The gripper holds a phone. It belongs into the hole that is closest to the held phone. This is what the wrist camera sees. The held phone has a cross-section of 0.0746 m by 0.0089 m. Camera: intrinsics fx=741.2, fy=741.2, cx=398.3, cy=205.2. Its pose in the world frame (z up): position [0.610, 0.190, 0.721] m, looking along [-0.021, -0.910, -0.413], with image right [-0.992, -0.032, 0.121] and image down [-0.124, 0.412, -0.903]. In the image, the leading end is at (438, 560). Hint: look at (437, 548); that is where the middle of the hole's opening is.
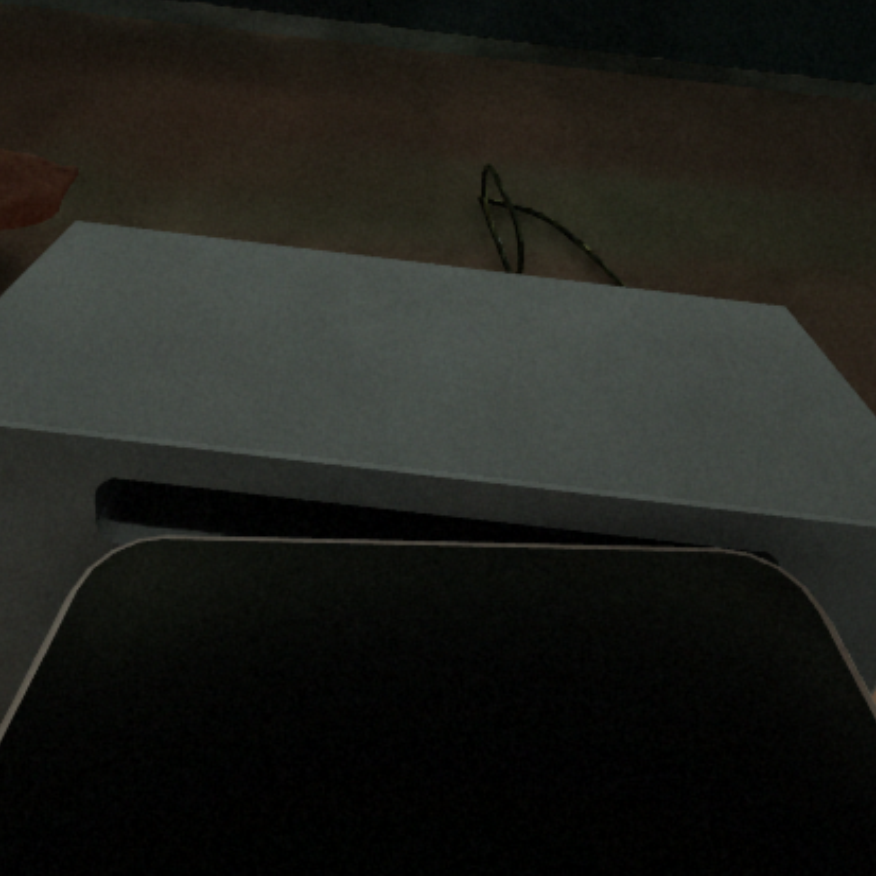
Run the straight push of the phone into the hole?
Not yet. Turn the phone 8° clockwise, as seen from its rear end. Then guide it straight in.
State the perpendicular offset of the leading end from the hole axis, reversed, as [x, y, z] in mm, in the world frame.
[0.1, 0.0, 0.0]
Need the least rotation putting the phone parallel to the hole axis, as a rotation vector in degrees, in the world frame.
[-1, 0, 1]
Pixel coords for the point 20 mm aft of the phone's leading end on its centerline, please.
(439, 759)
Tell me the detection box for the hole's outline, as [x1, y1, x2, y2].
[96, 481, 778, 612]
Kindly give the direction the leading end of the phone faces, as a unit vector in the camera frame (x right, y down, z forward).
[0.04, -0.40, 0.92]
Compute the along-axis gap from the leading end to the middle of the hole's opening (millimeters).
1.5 mm
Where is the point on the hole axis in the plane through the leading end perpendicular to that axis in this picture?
(437, 560)
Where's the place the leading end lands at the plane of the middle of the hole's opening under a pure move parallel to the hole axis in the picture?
(438, 548)
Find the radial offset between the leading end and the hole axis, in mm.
0.1 mm
